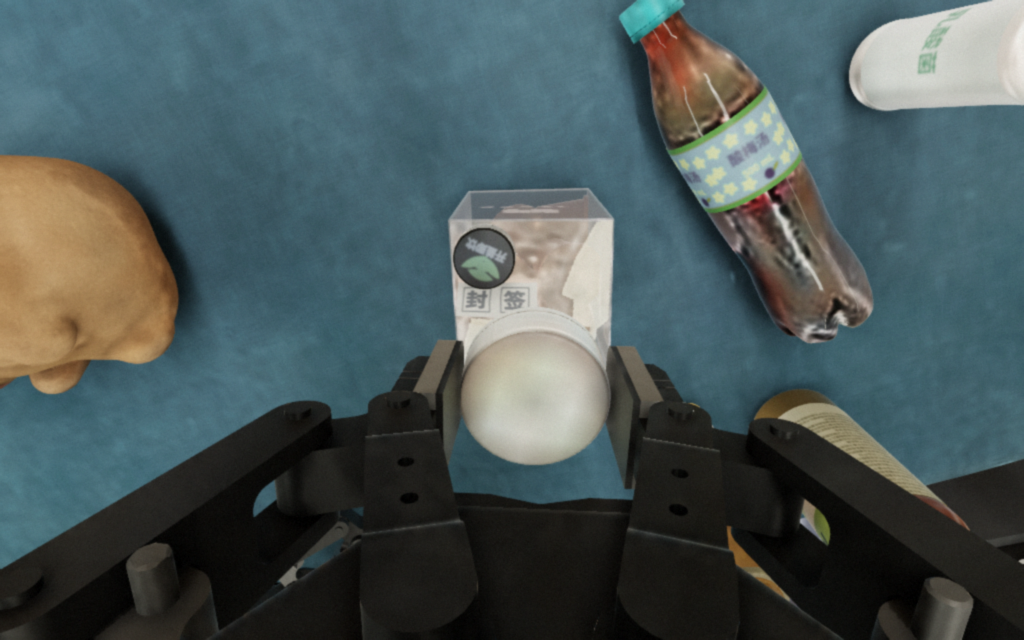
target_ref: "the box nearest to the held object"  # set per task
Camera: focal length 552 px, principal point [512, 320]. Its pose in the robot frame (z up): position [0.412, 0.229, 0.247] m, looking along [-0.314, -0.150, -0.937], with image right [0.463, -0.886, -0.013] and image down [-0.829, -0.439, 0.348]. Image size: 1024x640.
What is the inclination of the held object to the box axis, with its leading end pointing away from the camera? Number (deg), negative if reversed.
1

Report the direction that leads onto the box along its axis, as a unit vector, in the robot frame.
[0.00, 0.00, -1.00]

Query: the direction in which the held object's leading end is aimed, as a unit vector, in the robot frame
[-0.02, -0.01, -1.00]

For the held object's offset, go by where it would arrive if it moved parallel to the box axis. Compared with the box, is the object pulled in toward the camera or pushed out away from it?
Pulled in

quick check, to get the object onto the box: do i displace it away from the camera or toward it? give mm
away from the camera, 16.7 mm

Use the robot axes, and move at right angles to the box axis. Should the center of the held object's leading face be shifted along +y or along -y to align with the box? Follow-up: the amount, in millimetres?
-y, 10.0 mm
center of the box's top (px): [532, 299]
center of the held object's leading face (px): [533, 372]
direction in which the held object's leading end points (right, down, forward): [0.02, -0.33, 0.94]
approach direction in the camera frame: [0.01, -0.35, 0.94]
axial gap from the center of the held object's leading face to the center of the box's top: 119.6 mm
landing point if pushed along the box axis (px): [527, 267]
